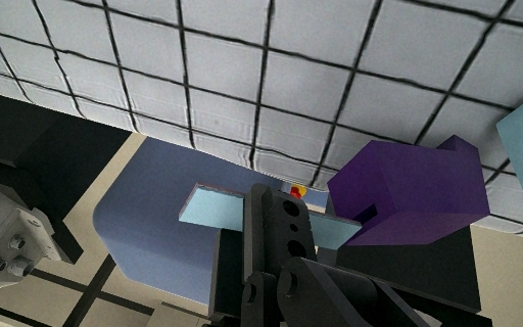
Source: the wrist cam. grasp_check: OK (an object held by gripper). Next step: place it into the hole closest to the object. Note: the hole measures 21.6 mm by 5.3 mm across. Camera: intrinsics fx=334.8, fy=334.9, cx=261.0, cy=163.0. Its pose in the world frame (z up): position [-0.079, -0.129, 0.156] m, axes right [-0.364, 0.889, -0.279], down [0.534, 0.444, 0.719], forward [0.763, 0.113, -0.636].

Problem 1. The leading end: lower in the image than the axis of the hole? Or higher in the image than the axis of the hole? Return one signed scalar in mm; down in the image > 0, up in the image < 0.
8.0
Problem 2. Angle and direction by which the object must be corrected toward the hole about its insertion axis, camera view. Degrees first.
12.5° clockwise
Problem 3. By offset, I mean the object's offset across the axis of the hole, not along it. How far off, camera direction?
3.4 mm too far from the camera.
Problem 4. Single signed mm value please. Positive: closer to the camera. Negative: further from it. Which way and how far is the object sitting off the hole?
-3.4
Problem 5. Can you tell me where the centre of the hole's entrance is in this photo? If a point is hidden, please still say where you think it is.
(361, 218)
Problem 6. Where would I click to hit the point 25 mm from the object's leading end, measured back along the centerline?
(303, 226)
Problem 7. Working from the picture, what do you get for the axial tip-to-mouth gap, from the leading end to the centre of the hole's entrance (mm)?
5.3
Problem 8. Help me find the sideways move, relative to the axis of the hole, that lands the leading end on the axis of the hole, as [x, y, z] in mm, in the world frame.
[-6.2, -2.7, -5.5]
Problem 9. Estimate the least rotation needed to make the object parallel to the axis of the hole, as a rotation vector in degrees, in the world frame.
[-7, 4, 8]
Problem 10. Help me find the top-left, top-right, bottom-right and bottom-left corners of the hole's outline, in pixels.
(346, 222), (374, 202), (378, 214), (349, 233)
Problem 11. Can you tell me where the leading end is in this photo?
(347, 236)
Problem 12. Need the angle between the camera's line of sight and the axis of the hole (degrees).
50.6
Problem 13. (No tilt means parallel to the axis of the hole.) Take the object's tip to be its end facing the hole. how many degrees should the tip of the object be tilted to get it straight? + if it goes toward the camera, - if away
+5.4°
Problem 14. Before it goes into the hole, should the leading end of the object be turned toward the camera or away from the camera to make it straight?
toward
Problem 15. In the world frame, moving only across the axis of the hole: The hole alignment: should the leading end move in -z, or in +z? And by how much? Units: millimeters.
5.5 mm -z
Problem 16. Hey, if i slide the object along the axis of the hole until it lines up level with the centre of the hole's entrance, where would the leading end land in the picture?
(357, 236)
